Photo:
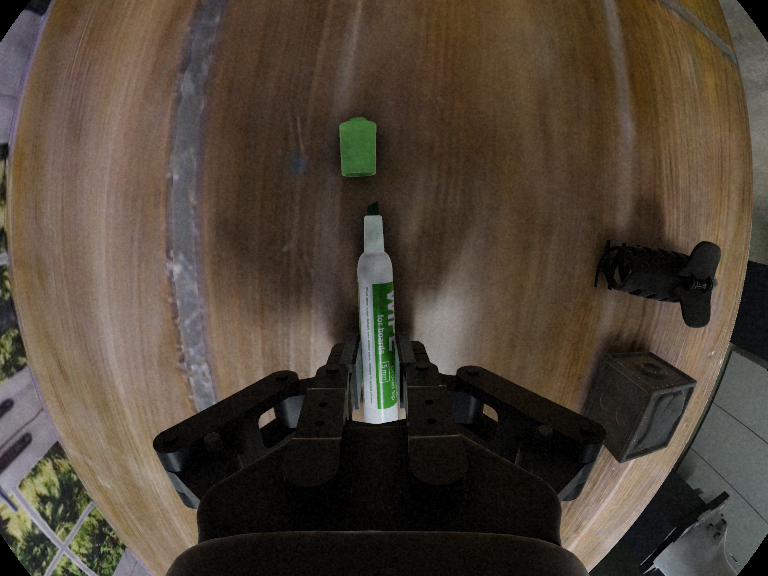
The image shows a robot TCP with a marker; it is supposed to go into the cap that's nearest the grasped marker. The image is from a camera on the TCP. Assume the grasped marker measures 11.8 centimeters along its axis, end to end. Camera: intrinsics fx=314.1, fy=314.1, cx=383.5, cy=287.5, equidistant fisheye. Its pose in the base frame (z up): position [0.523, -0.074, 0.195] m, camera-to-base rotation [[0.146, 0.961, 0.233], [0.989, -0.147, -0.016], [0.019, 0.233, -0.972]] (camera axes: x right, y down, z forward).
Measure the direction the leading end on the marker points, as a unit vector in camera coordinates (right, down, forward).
[-0.03, -0.98, -0.20]
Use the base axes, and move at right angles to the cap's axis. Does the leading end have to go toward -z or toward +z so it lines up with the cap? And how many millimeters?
Unclear from this view: somewhere between 12.0 mm -z and 3.0 mm +z. I'd look again from closer, or from another side.
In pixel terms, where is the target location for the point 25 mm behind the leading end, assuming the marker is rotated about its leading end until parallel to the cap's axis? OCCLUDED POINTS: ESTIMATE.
[376, 256]
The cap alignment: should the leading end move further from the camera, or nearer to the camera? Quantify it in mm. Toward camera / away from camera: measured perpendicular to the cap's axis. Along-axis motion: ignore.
Hard to tell from this view: probably between 7.0 mm nearer and 8.0 mm further. A closer look or another angle would help.
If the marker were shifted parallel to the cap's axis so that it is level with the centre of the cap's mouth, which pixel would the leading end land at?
[373, 173]
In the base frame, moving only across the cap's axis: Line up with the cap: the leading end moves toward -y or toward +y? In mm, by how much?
6.7 mm -y
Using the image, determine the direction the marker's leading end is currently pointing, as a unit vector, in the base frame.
[-0.99, 0.11, -0.03]
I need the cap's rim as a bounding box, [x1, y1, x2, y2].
[344, 172, 373, 176]
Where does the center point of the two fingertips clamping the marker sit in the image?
[378, 356]
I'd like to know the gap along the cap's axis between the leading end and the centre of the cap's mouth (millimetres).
12.9
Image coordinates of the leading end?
[374, 201]
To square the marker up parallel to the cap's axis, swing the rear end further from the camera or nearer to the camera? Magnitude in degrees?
2 deg further
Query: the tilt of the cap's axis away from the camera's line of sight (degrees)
82
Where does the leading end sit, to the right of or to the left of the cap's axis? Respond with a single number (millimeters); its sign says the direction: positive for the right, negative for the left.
+6.7
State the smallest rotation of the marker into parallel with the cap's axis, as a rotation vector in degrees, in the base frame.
[0, 2, 0]
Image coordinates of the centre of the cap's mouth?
[358, 174]
